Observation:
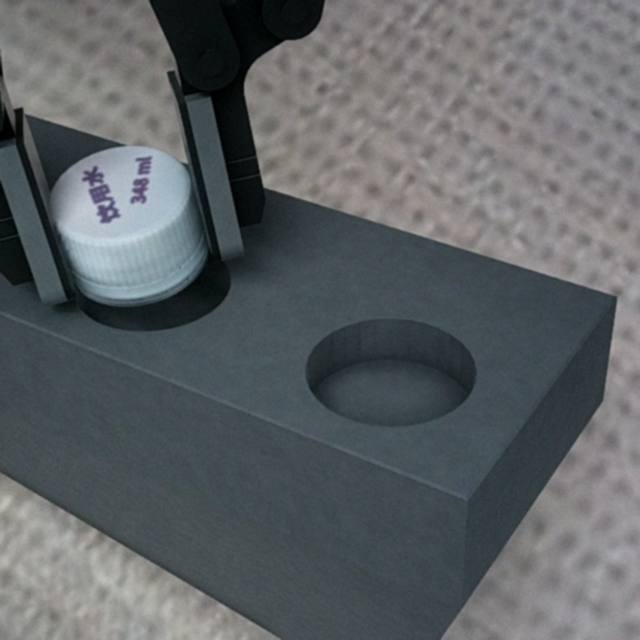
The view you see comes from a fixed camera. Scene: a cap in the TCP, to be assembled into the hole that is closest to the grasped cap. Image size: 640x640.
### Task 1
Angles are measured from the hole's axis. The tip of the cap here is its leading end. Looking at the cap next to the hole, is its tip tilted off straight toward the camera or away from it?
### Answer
Its tip is tilted off away from the camera.
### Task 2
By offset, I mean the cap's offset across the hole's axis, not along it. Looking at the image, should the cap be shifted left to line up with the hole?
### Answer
No
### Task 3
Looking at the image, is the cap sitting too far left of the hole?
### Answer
Yes
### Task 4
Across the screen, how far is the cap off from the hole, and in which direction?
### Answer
2 mm to the left
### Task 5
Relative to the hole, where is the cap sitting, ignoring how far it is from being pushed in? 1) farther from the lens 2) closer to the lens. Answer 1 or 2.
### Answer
1
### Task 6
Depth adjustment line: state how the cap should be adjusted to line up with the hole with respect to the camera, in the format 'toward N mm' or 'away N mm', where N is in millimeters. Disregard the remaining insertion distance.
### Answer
toward 2 mm
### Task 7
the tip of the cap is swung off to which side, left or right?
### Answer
right
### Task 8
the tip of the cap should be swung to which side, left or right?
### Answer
left
